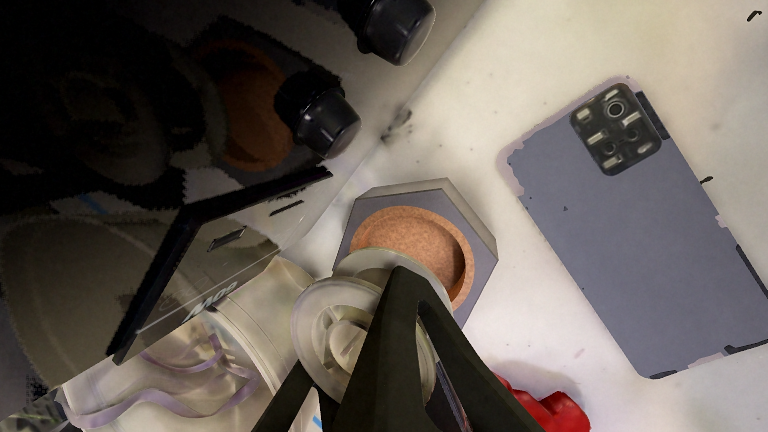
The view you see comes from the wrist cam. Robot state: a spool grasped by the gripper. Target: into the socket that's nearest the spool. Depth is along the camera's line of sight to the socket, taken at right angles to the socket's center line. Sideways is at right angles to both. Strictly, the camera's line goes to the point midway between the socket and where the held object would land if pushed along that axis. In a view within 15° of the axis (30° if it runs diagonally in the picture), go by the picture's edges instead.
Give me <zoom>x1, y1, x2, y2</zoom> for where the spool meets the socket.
<zoom>290, 140, 550, 400</zoom>
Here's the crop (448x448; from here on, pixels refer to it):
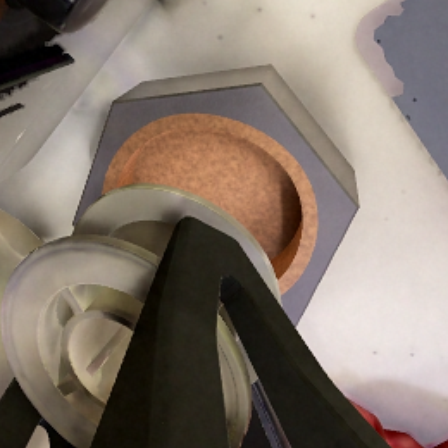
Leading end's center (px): (168, 290)
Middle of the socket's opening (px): (205, 217)
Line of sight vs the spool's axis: 38.4°
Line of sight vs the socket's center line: 26.3°
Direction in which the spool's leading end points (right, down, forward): [0.42, -0.25, 0.87]
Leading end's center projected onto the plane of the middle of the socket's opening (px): (198, 226)
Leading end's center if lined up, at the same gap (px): (175, 279)
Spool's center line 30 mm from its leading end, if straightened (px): (132, 367)
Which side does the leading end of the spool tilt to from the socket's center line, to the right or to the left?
Right
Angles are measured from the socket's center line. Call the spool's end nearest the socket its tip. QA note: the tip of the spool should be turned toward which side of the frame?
Left
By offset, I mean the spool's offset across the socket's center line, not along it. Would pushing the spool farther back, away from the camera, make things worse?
Yes
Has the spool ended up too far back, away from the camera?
Yes
